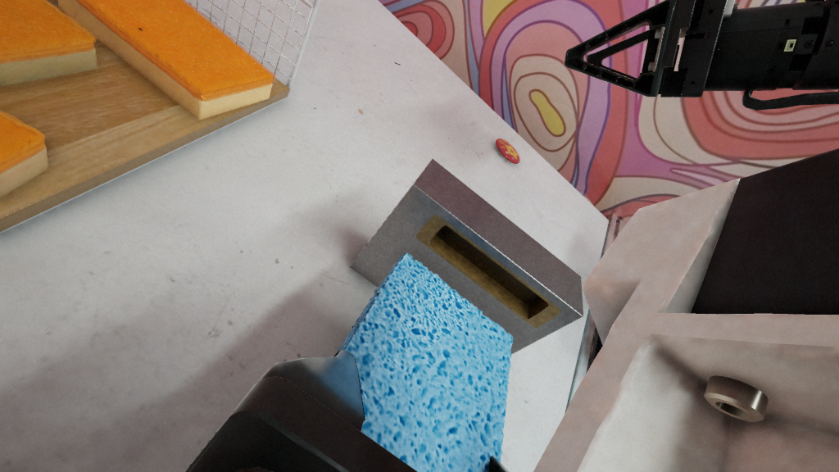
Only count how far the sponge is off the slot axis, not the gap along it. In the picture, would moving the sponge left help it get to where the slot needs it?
No

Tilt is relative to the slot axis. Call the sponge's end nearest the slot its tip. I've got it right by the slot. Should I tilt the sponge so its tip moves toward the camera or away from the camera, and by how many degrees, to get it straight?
Tip toward the camera, 6°

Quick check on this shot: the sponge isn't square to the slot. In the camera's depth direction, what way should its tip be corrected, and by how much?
Toward the camera, 6°

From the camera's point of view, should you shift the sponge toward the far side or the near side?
The near side

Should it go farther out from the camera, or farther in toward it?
Farther in toward the camera, 6.5 mm.

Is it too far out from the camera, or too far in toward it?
Too far out from the camera, 6.5 mm.
